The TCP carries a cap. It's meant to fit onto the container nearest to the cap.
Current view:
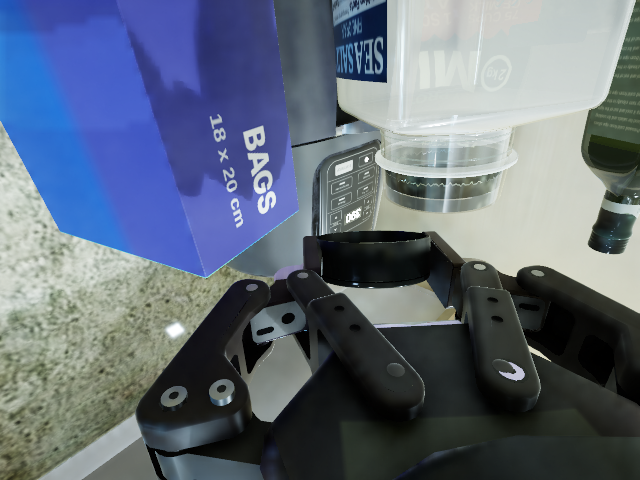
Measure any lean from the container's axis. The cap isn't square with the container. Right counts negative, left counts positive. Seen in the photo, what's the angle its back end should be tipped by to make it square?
2°
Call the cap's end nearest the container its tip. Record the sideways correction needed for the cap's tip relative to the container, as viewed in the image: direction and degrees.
Right, 2°
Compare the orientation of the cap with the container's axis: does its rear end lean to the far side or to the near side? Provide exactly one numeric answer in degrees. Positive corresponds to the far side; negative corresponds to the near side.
-22
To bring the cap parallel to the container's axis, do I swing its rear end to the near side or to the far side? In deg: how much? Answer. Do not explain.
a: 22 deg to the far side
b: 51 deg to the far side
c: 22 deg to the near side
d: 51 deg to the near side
a
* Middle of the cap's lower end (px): [371, 235]
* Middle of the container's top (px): [439, 191]
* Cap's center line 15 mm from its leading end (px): [371, 266]
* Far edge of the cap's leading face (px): [376, 230]
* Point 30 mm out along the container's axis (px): [434, 249]
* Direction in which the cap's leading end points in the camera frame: [-0.03, -0.99, -0.12]
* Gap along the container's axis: 21.5 mm
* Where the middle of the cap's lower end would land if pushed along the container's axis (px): [370, 194]
